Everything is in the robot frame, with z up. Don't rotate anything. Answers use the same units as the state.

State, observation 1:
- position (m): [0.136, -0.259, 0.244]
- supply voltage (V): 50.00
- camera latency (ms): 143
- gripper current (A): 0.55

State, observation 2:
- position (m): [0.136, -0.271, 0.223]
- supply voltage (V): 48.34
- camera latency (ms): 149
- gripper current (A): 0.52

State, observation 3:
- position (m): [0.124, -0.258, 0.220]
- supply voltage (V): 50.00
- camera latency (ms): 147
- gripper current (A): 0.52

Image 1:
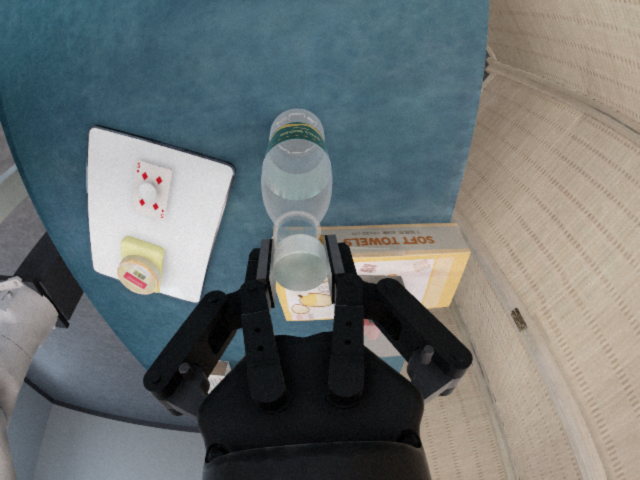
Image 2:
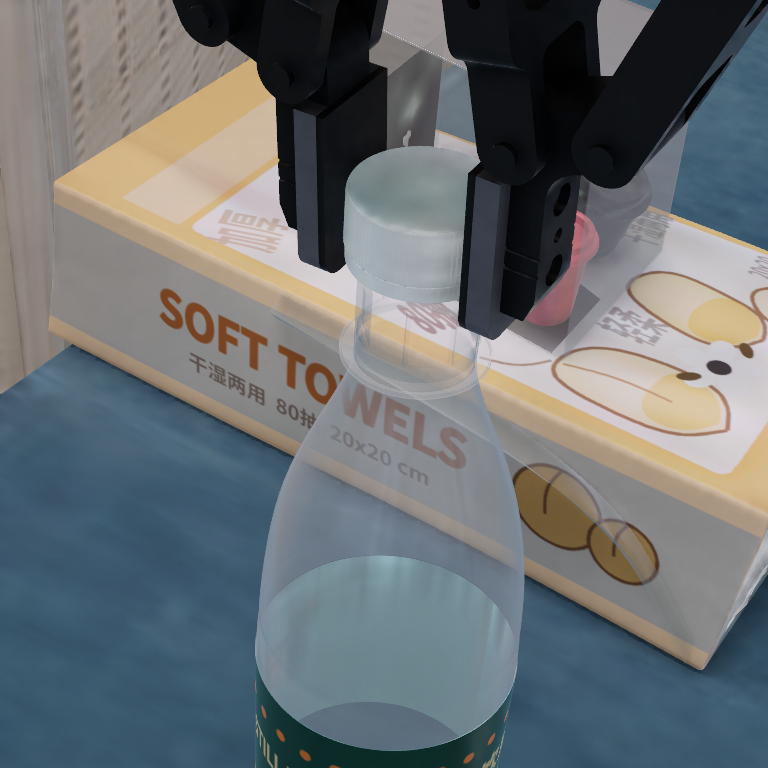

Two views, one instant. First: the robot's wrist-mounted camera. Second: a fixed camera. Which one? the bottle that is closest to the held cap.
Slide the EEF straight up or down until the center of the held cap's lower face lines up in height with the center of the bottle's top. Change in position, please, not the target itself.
[0.000, 0.000, -0.003]
